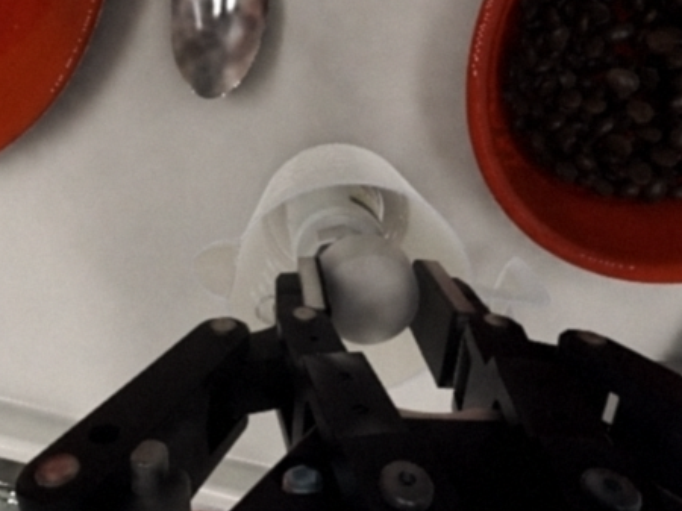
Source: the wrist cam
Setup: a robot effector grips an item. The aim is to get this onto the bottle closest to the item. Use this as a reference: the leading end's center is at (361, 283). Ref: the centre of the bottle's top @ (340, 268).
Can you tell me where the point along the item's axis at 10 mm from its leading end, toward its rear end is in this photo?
(367, 296)
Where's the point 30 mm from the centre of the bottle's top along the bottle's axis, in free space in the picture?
(346, 310)
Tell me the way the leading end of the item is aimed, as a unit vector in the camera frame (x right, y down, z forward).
[0.01, -0.35, 0.94]
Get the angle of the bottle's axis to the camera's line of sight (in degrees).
26°
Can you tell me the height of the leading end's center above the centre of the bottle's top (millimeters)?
28 mm
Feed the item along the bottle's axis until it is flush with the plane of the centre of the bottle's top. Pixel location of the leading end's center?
(354, 247)
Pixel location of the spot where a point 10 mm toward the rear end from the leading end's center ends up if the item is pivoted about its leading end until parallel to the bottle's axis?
(365, 298)
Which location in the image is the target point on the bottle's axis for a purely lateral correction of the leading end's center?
(345, 306)
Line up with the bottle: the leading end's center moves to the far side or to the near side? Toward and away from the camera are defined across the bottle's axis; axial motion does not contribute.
Far side
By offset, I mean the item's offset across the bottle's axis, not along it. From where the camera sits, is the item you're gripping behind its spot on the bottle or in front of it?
In front
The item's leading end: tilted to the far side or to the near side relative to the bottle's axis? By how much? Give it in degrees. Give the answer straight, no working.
Far side, 3°
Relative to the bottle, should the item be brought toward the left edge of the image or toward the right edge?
It should be brought toward the left edge.
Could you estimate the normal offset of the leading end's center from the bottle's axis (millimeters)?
10 mm
